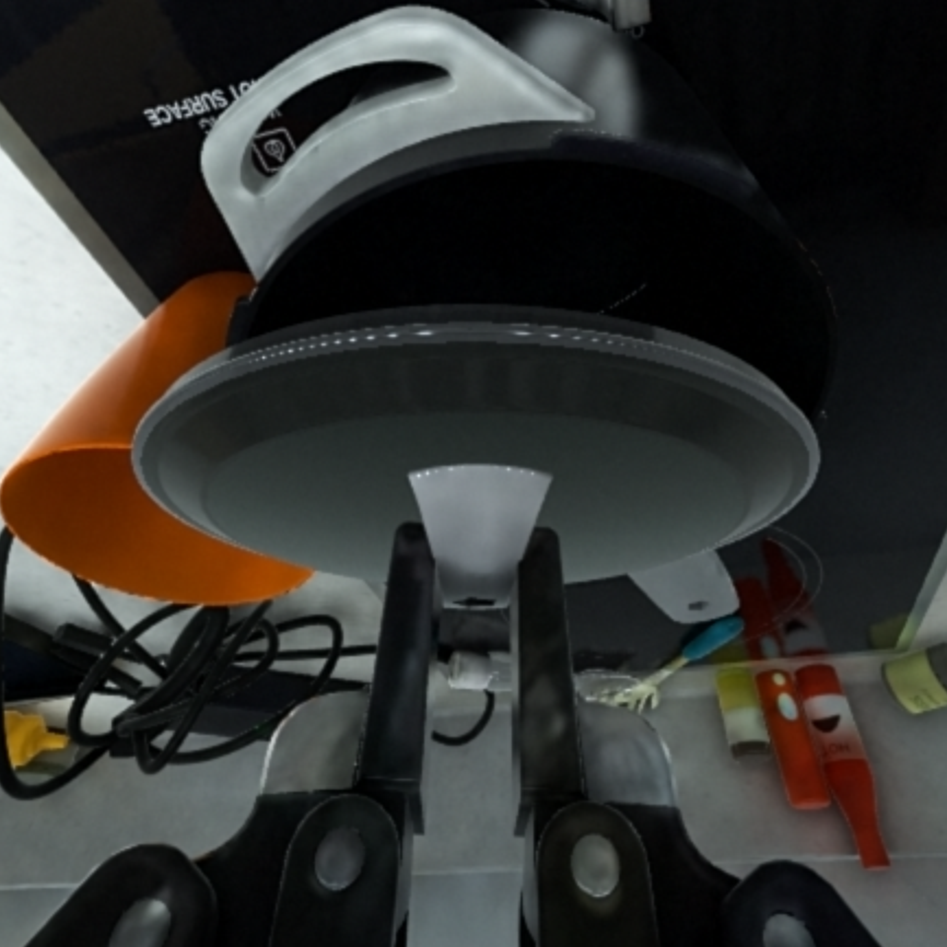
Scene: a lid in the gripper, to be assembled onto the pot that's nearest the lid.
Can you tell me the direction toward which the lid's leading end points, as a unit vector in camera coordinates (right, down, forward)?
[0.00, -0.85, 0.53]
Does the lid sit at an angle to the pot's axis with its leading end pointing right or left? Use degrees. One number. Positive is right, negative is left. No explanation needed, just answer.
0
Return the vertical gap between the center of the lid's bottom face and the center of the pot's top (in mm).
15
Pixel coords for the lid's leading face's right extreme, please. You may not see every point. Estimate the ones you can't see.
[780, 479]
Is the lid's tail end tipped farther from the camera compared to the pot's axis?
yes
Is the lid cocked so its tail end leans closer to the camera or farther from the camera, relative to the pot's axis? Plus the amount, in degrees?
13 degrees farther
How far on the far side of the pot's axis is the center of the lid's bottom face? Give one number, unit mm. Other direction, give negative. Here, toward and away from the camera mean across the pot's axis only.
0
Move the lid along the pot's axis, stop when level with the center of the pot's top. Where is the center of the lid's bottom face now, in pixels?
[478, 419]
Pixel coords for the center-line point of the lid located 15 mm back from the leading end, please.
[476, 566]
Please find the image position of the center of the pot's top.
[531, 417]
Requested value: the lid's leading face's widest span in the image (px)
650
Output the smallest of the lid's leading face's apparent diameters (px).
256
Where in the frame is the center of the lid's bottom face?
[477, 482]
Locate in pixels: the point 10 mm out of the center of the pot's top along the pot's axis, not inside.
[534, 458]
